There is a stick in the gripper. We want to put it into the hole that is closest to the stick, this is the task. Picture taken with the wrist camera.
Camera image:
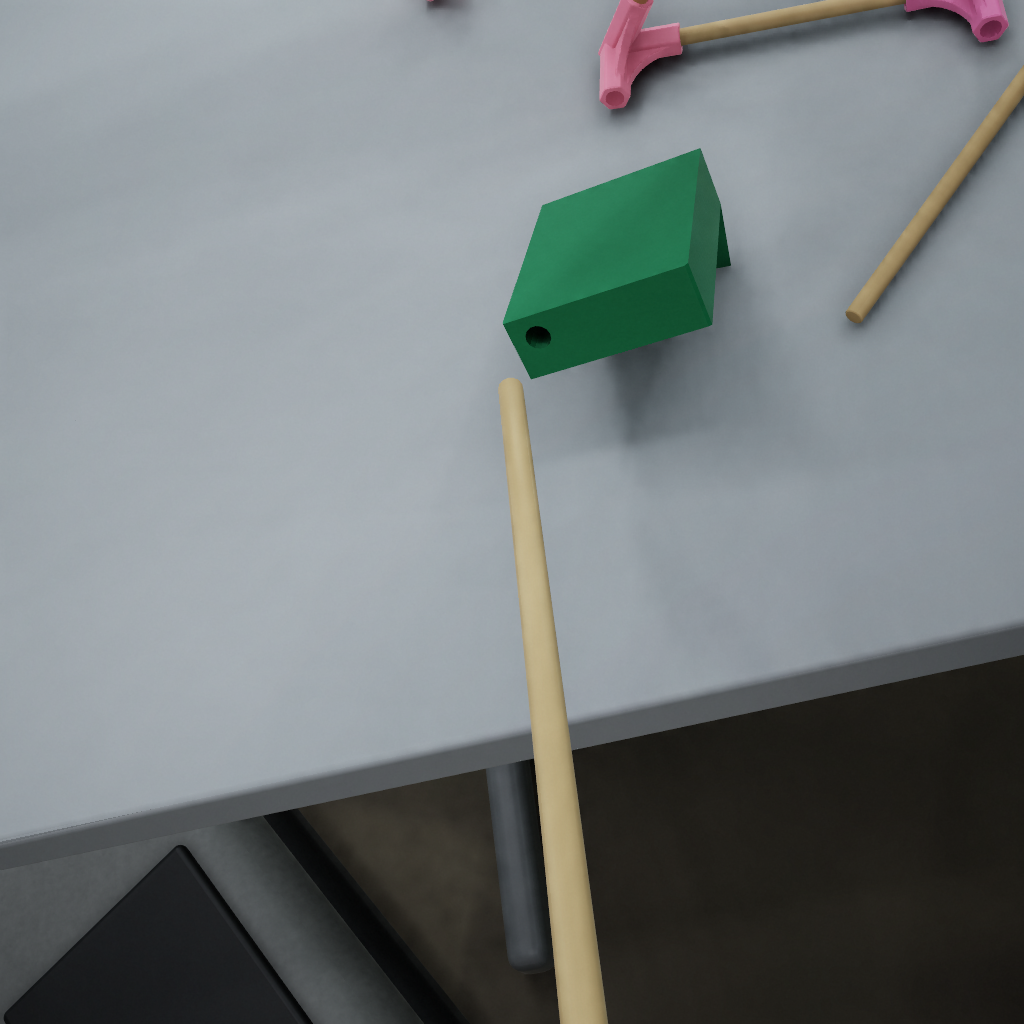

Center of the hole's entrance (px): (538, 337)
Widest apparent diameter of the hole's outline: 26 px
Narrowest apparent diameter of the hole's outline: 22 px

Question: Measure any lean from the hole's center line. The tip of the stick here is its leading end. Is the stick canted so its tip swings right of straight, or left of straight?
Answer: Left

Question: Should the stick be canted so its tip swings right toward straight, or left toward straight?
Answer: Right
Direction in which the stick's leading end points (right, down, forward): [-0.06, -0.59, 0.81]

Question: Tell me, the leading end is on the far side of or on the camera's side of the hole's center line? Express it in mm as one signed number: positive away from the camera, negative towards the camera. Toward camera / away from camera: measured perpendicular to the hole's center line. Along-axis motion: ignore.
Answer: -8

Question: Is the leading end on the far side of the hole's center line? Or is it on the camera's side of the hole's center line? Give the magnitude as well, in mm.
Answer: Camera's side, 8 mm

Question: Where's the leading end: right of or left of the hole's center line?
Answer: Left

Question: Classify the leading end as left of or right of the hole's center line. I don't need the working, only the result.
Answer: Left

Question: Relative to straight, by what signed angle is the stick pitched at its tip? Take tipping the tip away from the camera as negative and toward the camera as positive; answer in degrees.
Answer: -7°

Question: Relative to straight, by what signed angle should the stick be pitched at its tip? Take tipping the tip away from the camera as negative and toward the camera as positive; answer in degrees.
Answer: +7°
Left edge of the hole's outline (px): (525, 333)
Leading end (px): (510, 387)
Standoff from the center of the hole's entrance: 32 mm
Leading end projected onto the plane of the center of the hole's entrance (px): (536, 302)
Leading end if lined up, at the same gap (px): (513, 424)
